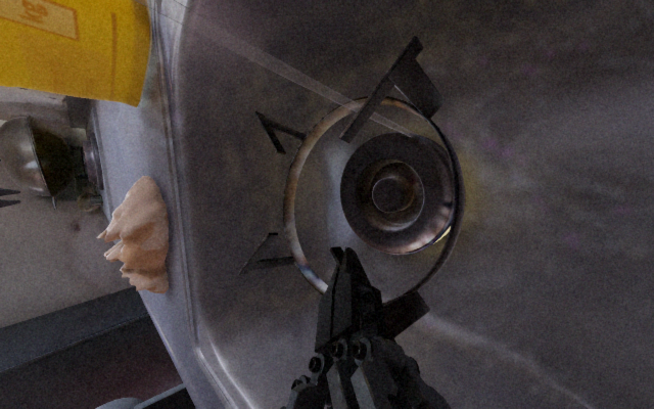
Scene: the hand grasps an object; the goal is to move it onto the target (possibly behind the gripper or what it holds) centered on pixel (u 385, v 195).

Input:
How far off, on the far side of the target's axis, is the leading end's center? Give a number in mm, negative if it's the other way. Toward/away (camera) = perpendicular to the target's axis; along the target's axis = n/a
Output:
-0.3
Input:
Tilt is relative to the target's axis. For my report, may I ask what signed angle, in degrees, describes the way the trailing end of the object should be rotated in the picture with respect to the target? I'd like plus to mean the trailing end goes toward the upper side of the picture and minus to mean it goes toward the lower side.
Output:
-12°
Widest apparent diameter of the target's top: 97 px
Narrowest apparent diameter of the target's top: 88 px
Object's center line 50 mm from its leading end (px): (316, 195)
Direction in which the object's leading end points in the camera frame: [0.68, 0.09, 0.73]
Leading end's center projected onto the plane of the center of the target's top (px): (386, 194)
